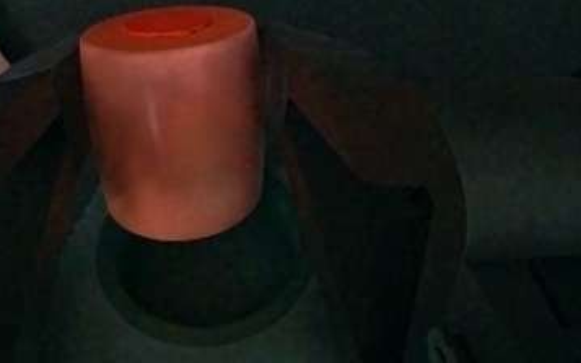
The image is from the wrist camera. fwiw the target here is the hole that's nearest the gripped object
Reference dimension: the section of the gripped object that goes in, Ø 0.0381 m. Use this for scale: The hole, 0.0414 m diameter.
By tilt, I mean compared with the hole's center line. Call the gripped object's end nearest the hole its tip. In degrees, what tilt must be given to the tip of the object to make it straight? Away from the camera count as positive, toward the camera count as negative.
+10°
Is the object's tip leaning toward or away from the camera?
It's leaning toward the camera.
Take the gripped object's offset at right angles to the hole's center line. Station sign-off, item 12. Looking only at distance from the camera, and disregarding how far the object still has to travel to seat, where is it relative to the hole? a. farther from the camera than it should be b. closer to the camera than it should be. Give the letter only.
a
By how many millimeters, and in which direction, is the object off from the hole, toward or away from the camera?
8.6 mm away from the camera
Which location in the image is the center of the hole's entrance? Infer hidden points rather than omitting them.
(204, 234)
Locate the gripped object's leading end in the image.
(184, 188)
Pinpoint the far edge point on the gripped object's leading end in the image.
(180, 149)
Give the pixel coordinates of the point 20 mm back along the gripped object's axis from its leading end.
(176, 110)
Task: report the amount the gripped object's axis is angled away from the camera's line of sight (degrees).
56
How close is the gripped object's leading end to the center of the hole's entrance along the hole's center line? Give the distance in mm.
5.9 mm
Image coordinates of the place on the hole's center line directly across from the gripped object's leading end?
(202, 215)
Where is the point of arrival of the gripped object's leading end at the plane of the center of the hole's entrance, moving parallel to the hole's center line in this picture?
(187, 206)
